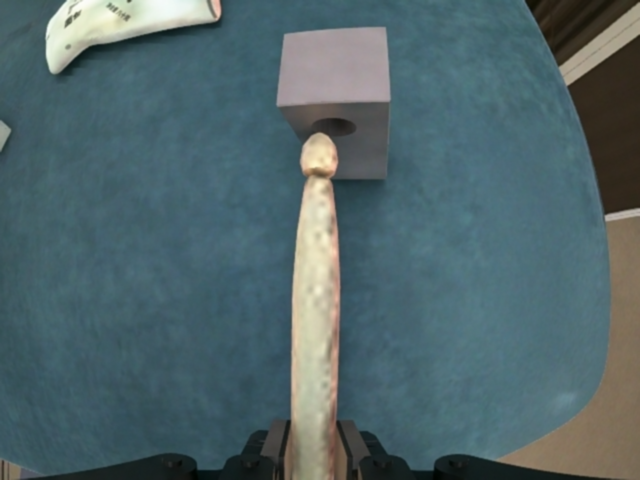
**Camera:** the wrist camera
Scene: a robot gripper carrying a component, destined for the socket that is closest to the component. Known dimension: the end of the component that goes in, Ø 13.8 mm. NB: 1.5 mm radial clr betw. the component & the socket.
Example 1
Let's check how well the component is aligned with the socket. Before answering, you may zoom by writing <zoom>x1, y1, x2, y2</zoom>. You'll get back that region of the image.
<zoom>180, 80, 400, 300</zoom>
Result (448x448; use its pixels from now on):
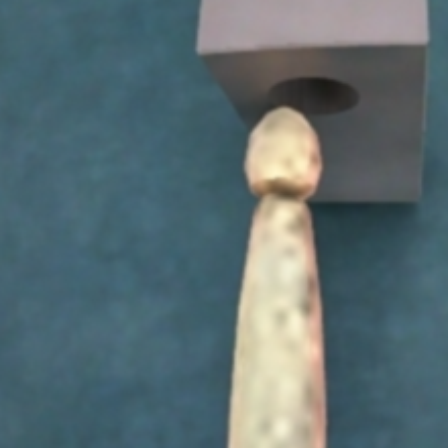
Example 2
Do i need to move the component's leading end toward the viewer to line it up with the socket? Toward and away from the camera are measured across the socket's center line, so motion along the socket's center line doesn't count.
yes
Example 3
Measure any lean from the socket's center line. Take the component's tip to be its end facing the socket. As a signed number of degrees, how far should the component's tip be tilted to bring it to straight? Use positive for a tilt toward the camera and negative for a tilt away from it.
+4°
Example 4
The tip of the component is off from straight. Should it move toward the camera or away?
toward
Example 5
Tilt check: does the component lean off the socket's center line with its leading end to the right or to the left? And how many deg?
left, 1 degree
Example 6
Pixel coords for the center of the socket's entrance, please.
(313, 97)
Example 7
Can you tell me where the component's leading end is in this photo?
(284, 109)
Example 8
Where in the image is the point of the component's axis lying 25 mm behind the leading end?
(281, 237)
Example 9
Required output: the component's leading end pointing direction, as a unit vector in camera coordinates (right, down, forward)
[0.02, -0.99, 0.14]
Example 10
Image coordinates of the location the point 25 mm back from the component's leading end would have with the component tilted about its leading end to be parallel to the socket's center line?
(279, 240)
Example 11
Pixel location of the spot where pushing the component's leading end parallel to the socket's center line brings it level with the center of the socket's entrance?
(284, 103)
